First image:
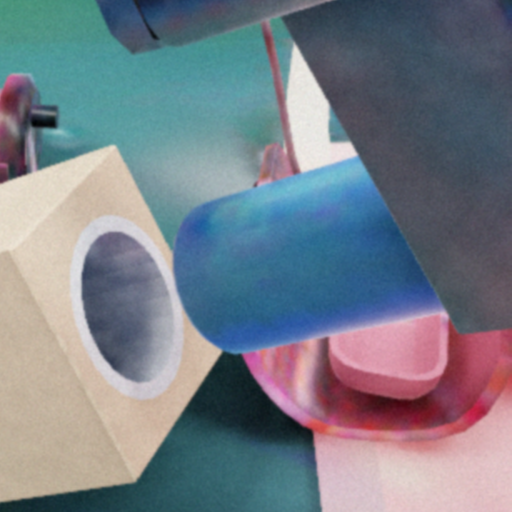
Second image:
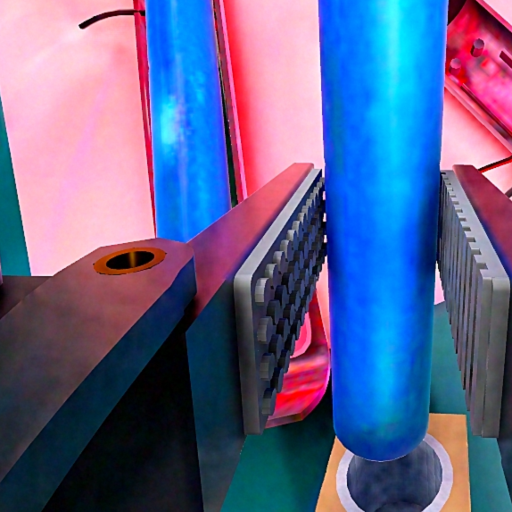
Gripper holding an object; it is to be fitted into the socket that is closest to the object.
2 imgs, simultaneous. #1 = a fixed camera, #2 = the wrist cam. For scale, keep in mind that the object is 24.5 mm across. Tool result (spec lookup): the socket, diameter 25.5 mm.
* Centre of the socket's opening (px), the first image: (129, 306)
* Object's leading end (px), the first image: (214, 279)
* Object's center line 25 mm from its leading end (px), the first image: (349, 245)
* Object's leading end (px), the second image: (381, 423)
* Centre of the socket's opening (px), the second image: (394, 472)
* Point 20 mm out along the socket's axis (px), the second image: (389, 410)
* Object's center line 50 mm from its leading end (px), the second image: (381, 251)
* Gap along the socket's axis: 15.6 mm
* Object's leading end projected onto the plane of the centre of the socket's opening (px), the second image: (385, 470)
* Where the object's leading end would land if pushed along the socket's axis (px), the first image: (136, 299)
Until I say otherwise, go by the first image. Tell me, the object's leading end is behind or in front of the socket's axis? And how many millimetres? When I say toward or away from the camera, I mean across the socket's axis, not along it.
Behind, 2.4 mm
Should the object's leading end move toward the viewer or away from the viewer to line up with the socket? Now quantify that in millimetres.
Toward, 2.4 mm
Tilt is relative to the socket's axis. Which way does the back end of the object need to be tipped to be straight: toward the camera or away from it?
The back end needs to be tipped away from the camera.
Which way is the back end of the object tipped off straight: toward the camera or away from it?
The back end is tipped toward the camera.
